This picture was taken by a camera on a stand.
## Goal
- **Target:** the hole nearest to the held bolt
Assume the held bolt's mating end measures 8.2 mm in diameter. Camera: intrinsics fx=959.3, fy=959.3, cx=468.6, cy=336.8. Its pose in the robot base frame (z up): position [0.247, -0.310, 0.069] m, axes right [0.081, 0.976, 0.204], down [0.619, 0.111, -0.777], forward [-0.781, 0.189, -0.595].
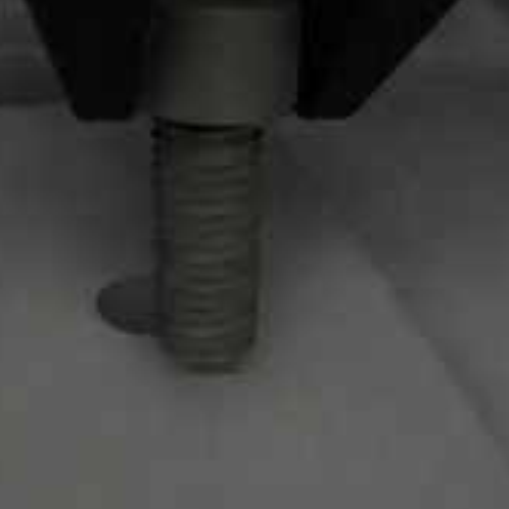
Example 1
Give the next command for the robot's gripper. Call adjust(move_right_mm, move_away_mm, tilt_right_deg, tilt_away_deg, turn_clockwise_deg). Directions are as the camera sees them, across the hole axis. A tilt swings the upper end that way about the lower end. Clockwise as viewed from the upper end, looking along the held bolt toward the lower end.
adjust(-4.8, 7.7, 2, -9, 0)
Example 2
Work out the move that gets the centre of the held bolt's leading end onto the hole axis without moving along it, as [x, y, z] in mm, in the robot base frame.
[-7.0, -5.7, 0.0]
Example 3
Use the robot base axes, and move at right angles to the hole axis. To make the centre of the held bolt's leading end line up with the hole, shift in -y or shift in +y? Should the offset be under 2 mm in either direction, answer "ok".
-y
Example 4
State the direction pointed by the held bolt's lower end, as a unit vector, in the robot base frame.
[0.16, 0.05, -0.99]
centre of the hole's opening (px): (150, 302)
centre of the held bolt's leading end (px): (206, 338)
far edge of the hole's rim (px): (151, 273)
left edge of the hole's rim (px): (96, 300)
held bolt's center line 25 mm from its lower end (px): (208, 34)
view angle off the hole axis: 53 deg
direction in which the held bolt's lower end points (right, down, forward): [-0.14, 0.87, 0.47]
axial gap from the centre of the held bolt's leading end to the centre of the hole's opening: 0.2 cm
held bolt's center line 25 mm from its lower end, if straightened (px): (221, 54)
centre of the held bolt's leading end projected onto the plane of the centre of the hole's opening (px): (205, 359)
